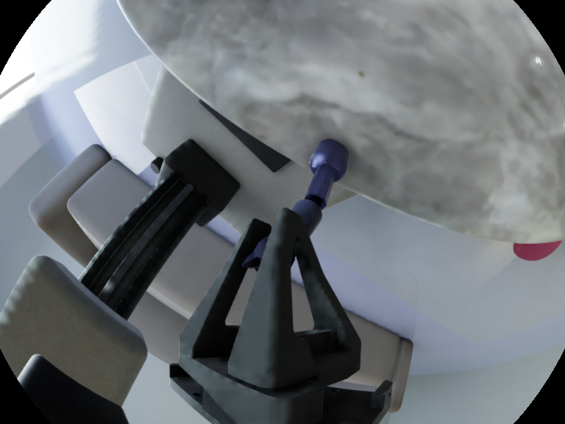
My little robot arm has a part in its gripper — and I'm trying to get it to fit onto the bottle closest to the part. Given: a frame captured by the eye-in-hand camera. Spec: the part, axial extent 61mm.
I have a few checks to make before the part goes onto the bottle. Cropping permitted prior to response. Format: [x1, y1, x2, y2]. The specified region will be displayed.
[280, 160, 380, 260]
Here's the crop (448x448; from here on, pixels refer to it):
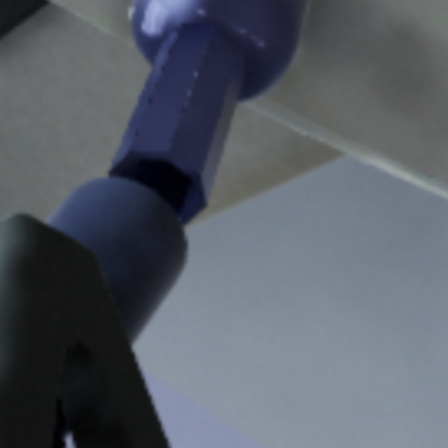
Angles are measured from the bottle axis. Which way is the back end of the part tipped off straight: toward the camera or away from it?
The back end is tipped toward the camera.
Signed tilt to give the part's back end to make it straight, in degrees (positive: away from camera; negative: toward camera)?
+11°
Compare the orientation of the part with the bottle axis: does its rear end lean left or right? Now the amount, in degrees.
9° left
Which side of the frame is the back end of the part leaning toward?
Left
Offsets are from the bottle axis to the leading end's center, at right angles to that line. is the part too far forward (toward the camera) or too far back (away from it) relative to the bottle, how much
too far back, 2.1 mm
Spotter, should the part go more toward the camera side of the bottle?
Yes
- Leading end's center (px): (123, 237)
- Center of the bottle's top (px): (156, 190)
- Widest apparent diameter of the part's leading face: 139 px
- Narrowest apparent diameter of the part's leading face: 108 px
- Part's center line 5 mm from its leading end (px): (110, 254)
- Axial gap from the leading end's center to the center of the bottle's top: 0.98 cm
